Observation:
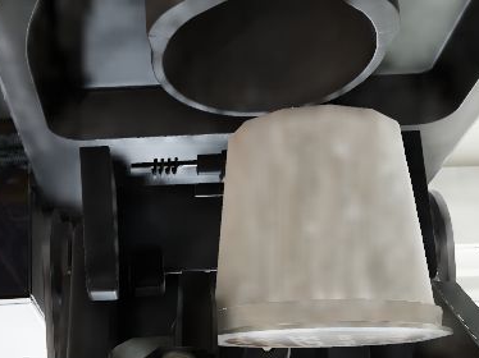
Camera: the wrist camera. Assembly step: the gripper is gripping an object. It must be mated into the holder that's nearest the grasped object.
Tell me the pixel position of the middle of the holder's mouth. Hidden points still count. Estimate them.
(268, 57)
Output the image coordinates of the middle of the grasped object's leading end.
(313, 134)
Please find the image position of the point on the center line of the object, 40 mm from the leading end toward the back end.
(322, 318)
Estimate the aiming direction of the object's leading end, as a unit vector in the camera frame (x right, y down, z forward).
[-0.02, -0.98, 0.20]
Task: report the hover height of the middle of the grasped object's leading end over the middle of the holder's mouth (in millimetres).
16.5 mm
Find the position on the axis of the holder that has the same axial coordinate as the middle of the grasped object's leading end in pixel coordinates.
(276, 124)
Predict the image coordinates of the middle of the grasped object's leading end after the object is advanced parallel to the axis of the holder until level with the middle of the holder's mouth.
(304, 69)
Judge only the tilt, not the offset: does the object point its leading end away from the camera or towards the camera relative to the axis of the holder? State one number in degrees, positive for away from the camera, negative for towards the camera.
-8
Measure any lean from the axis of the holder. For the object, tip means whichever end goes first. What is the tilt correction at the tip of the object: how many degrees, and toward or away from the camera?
8° away from the camera
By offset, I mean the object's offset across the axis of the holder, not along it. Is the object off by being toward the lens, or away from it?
Away from the lens, 7.2 mm.
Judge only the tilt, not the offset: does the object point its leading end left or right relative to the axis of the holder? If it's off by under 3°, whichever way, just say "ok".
right
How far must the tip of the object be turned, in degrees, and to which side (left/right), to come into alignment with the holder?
5 degrees, left
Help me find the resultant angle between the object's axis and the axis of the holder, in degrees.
9°
